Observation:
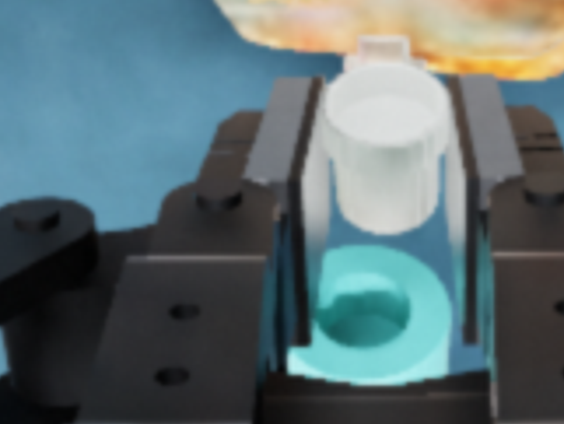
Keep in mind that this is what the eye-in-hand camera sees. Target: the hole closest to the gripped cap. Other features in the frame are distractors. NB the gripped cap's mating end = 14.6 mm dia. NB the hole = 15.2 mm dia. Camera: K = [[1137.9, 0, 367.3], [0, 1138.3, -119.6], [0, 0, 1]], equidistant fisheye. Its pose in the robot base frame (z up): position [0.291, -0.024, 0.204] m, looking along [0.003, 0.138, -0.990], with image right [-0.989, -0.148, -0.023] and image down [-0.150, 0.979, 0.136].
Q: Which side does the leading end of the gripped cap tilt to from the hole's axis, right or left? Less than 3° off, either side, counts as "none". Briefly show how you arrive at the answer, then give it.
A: Leading end at (387, 198)
10 mm back along its center line: (386, 149)
If it were straight, that would be at (387, 149)
The difference has a component of 1.2 px left
At about 7.21 px/mm, that's 1.2 / 7.21 = 0.2 mm
Its back end leans asin(0.2 / 10) = 1° that way, so its leading end points right
=> none

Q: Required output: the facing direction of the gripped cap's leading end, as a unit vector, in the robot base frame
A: [-0.16, 0.90, -0.40]

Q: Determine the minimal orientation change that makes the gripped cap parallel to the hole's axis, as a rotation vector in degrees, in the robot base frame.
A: [0, 0, -1]

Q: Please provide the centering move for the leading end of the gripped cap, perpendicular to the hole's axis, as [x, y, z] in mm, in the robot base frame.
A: [3.7, 1.7, 2.6]

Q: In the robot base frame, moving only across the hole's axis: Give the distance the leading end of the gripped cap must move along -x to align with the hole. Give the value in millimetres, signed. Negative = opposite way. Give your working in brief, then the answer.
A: Move right ≈ -4.0 mm, along [-0.99, -0.17, -0.03]
Move farther from the camera ≈ -2.8 mm, along [0.09, -0.39, -0.92]
x: -4.0 × -0.99 + -2.8 × 0.09 = 3.7 mm
=> -3.7
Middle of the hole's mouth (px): (362, 309)
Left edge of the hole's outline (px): (313, 310)
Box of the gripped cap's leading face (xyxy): [336, 162, 438, 235]
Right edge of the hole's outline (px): (411, 308)
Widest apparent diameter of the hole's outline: 98 px
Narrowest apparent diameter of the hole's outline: 76 px
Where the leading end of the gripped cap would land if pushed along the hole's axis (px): (388, 295)
